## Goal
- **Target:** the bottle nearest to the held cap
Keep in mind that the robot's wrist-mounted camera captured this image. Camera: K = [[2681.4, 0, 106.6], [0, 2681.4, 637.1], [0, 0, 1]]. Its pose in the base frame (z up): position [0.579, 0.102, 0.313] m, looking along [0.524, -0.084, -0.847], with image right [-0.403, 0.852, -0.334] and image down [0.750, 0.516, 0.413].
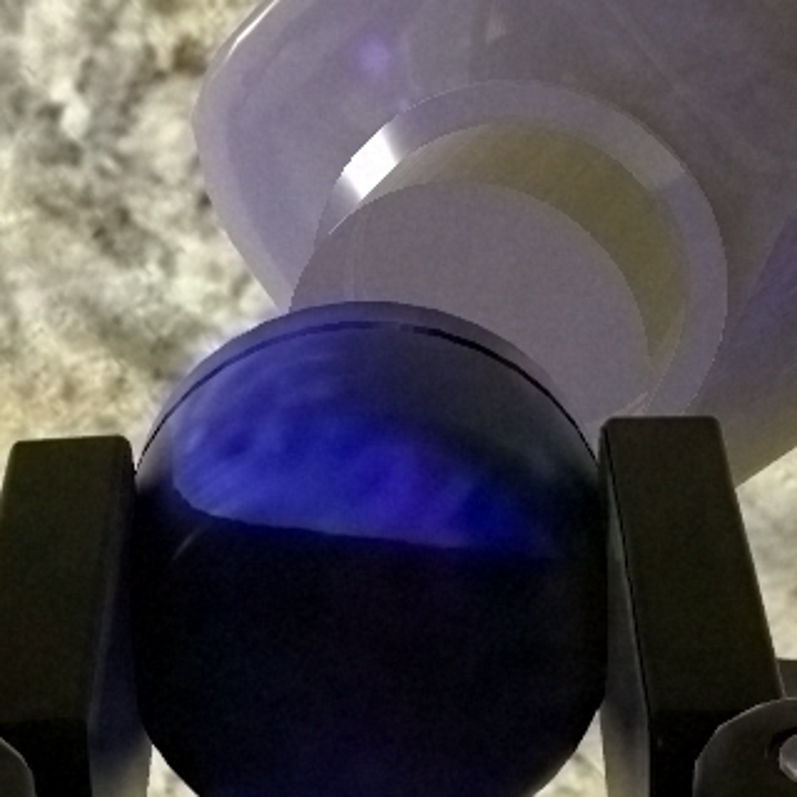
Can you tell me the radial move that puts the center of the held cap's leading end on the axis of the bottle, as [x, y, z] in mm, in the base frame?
[-4.8, -0.2, 0.0]

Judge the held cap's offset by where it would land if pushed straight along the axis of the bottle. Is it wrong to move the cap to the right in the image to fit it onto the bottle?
No

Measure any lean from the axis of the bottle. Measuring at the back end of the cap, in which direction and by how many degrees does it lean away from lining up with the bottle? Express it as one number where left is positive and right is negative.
-14.4°

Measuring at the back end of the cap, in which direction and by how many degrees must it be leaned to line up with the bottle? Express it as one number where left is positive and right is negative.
+14.4°

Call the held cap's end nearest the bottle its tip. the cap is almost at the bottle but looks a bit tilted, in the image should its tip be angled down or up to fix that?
its tip should be angled down.

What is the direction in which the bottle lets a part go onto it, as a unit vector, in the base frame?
[0.00, 0.00, -1.00]

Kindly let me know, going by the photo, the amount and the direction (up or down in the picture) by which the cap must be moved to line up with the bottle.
Up, 4 mm

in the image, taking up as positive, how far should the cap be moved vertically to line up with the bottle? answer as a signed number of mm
+4 mm

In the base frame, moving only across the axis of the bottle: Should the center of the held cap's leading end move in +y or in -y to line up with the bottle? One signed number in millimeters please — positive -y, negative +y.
0

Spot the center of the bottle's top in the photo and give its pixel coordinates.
(463, 361)

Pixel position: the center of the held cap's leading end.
(365, 516)

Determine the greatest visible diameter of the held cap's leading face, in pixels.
473 px

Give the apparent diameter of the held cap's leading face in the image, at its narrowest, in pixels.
413 px

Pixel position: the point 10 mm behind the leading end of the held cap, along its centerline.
(364, 593)

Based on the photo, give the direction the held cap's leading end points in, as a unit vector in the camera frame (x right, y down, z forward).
[0.09, -0.51, 0.86]

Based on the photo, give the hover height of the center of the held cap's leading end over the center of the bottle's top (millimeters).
19 mm

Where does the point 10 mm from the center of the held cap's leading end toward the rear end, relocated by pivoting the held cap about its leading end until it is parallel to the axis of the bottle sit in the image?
(325, 577)

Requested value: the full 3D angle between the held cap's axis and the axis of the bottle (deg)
15.2 degrees
